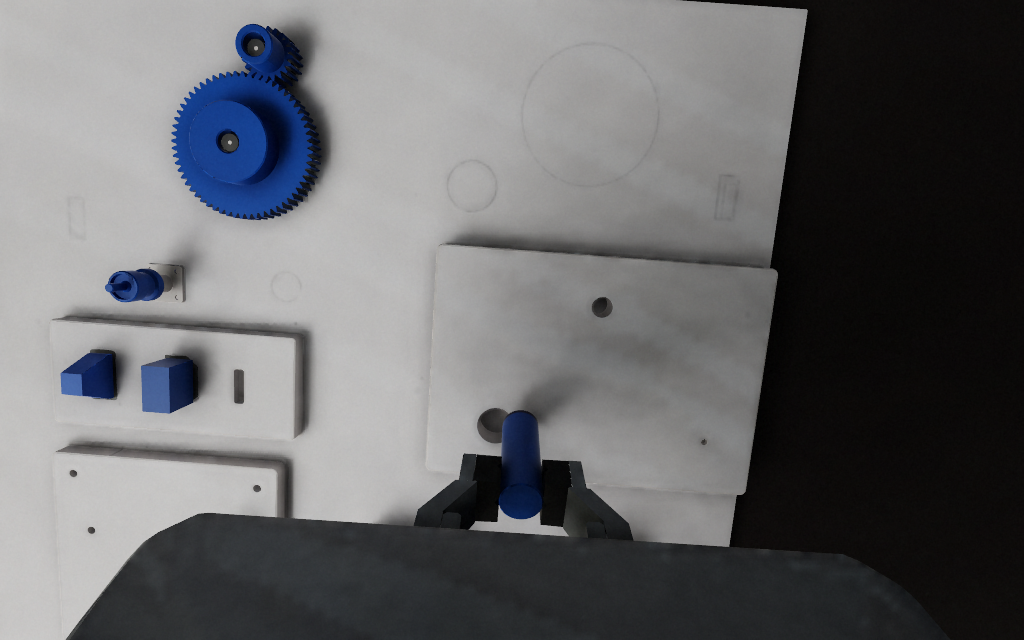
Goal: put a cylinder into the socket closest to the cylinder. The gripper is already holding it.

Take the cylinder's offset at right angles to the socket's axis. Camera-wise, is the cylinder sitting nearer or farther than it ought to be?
nearer
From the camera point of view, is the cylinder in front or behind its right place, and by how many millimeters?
In front, 4 mm
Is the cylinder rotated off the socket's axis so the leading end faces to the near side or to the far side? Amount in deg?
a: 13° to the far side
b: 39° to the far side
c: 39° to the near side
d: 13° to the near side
d
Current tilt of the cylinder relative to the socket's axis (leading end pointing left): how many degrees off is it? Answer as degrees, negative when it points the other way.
1
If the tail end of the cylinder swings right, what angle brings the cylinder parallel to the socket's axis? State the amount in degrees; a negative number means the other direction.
-1
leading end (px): [520, 425]
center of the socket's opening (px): [495, 425]
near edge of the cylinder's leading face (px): [521, 409]
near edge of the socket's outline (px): [496, 408]
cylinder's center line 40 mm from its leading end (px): [520, 485]
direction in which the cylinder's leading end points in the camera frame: [0.01, -0.35, 0.94]
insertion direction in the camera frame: [0.02, -0.14, 0.99]
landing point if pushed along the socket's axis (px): [520, 418]
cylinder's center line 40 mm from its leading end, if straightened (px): [520, 463]
